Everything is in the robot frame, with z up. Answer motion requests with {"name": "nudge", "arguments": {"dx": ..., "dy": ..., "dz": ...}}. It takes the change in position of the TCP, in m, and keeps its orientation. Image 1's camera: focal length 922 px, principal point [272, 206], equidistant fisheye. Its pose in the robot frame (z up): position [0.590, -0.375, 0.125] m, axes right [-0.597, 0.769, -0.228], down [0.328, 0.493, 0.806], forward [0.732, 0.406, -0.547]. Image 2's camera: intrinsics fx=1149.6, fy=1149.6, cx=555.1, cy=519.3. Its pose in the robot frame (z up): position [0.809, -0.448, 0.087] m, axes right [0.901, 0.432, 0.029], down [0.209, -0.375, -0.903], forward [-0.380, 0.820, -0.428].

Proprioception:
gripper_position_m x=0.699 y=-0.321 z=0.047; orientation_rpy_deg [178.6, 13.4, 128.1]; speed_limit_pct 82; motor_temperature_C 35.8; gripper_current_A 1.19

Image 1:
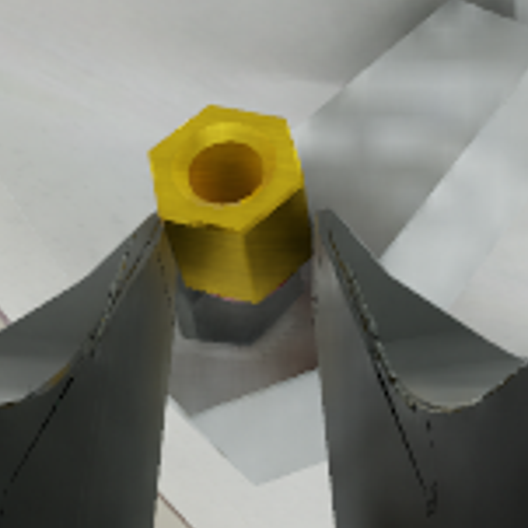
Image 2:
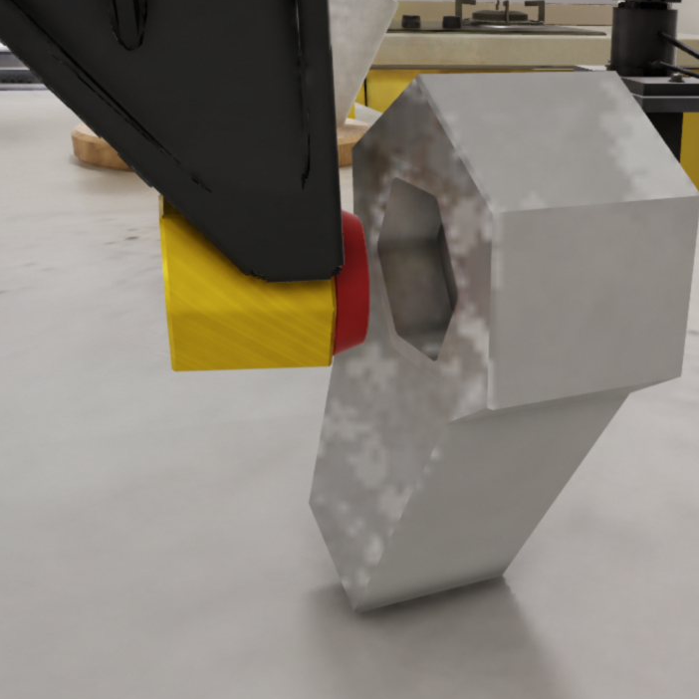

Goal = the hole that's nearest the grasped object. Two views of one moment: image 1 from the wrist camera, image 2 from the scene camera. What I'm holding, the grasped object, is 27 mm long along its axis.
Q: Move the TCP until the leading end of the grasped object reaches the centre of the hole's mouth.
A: {"name": "nudge", "arguments": {"dx": 0.007, "dy": 0.004, "dz": 0.002}}
